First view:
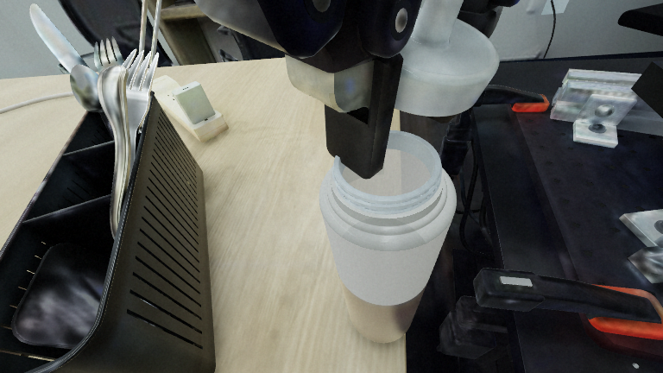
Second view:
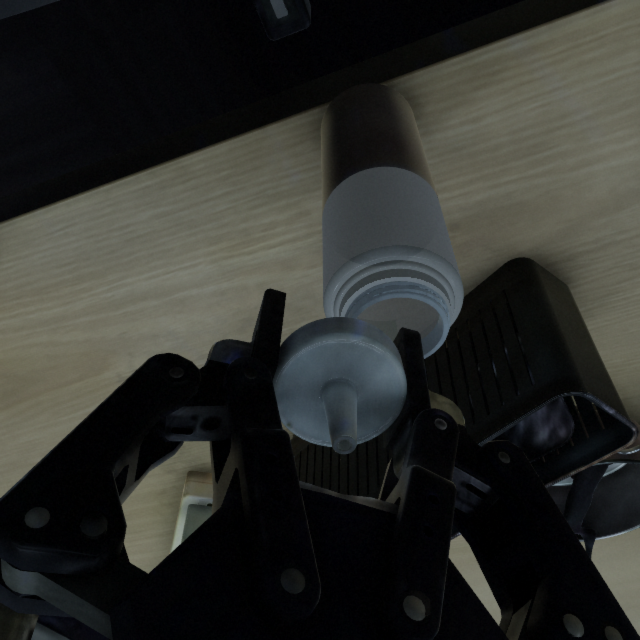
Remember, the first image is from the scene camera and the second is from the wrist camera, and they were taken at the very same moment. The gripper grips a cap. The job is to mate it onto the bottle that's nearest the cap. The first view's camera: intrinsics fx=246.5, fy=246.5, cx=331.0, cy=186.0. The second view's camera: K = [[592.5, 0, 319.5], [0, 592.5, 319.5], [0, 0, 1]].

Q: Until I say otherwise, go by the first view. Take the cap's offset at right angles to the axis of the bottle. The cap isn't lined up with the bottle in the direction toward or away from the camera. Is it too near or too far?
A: Too far
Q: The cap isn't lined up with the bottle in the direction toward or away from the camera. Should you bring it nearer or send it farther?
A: Nearer
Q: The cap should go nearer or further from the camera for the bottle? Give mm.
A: Nearer, 19.2 mm.
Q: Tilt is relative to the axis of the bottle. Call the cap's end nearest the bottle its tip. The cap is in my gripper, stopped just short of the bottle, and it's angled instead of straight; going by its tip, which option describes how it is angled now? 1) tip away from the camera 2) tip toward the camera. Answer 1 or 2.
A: 1
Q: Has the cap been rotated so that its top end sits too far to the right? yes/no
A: yes
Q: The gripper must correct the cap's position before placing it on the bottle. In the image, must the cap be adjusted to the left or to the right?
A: To the left
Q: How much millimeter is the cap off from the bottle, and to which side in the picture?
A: 6.9 mm to the right
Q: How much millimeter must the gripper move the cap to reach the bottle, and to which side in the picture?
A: 6.9 mm to the left
